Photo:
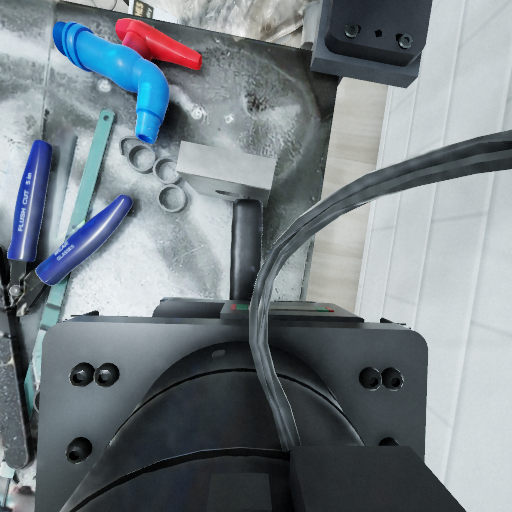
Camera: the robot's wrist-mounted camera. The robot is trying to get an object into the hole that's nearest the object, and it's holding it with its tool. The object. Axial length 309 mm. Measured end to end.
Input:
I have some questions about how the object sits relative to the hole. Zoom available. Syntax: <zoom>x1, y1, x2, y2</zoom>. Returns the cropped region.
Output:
<zoom>190, 140, 340, 290</zoom>
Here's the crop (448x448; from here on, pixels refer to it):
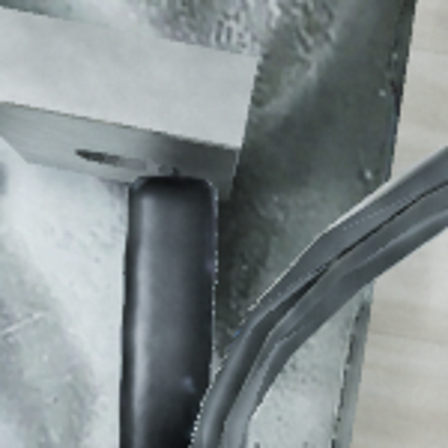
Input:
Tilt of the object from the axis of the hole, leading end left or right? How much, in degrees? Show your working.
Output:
Leading end at x=172, y=176
50 mm back along its center line: x=165, y=399
If it were straight, that would be at x=130, y=395
The difference has a component of 34.1 px right
At about 4.43 px/mm, that's 34.1 / 4.43 = 7.7 mm
Its rear end leans asin(7.7 / 50) = 9° that way, so its leading end points left
=> Left, 9°
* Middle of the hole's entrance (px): x=128, y=163
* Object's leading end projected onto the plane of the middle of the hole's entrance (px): x=175, y=161
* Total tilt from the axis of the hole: 9°
